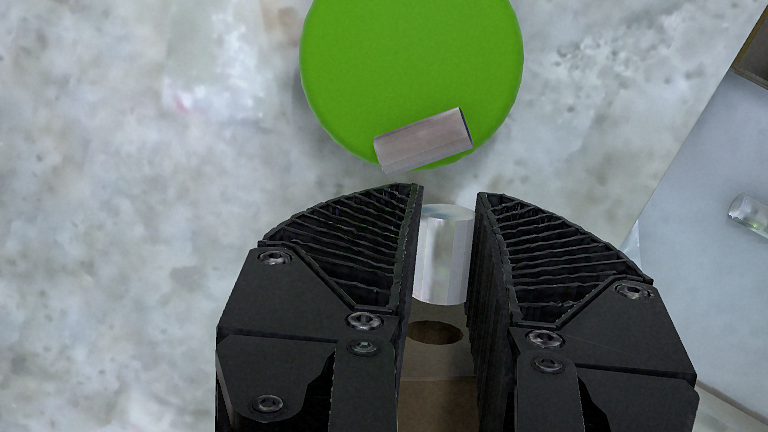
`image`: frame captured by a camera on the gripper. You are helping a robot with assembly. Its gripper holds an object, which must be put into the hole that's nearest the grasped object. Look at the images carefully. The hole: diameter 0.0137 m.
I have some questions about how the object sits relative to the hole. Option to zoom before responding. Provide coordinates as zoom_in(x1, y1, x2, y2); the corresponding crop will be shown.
zoom_in(320, 130, 560, 370)
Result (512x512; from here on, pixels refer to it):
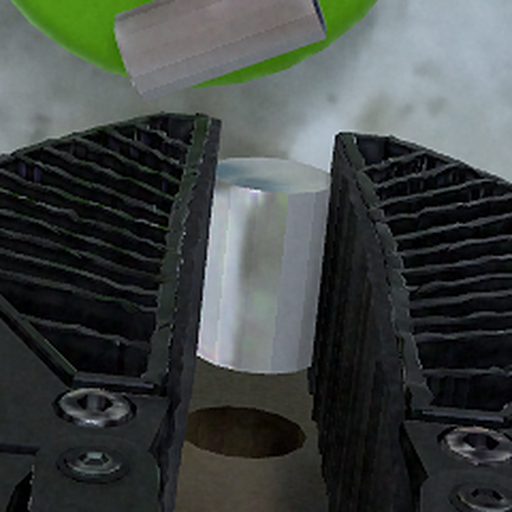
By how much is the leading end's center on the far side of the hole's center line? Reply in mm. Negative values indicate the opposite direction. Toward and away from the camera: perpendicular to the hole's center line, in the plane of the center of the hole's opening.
-2.3
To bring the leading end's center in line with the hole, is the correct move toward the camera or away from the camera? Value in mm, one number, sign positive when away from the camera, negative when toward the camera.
2.3
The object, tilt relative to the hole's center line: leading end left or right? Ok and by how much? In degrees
left, 1 degree
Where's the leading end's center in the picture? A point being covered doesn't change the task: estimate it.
[254, 353]
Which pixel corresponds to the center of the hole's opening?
[241, 431]
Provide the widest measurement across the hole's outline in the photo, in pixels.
131 px
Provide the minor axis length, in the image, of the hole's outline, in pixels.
50 px
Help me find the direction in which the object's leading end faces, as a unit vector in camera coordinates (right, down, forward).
[-0.08, 0.96, 0.27]
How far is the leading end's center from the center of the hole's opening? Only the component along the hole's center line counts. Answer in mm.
9.6 mm
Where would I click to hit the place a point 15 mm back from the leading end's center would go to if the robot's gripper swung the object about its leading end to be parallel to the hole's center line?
[267, 212]
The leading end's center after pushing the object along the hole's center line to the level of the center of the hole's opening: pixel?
[245, 440]
